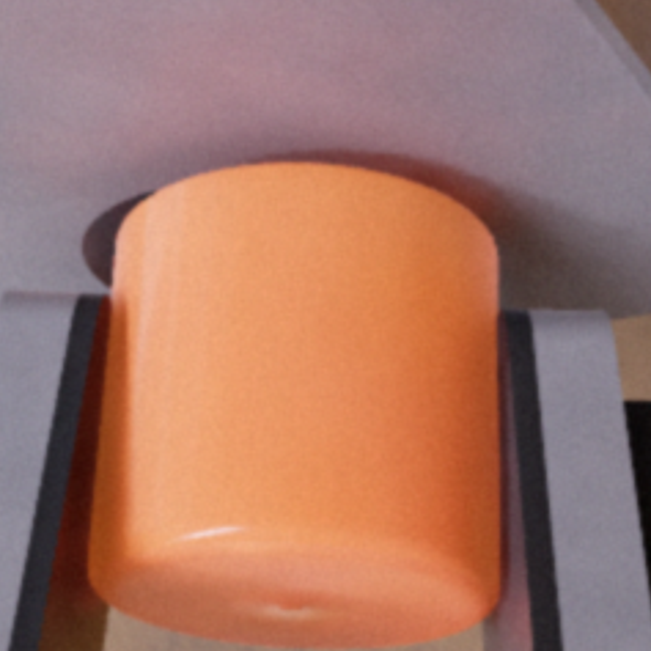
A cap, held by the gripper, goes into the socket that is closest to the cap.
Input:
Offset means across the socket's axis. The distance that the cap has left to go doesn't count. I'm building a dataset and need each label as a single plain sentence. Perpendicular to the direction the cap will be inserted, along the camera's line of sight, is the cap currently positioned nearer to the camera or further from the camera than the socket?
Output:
It is positioned nearer to the camera.

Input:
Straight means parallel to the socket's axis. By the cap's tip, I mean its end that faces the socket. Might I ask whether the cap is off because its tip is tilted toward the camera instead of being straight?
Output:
No

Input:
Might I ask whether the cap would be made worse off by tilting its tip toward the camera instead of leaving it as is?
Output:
No

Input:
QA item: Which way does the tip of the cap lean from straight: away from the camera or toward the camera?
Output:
The tip leans 3° away from the camera.

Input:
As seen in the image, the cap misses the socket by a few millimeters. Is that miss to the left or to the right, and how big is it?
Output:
To the right, 3 mm

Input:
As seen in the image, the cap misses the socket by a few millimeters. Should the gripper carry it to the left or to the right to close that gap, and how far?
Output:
To the left, 3 mm

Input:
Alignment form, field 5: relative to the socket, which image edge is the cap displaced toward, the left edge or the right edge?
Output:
Right edge
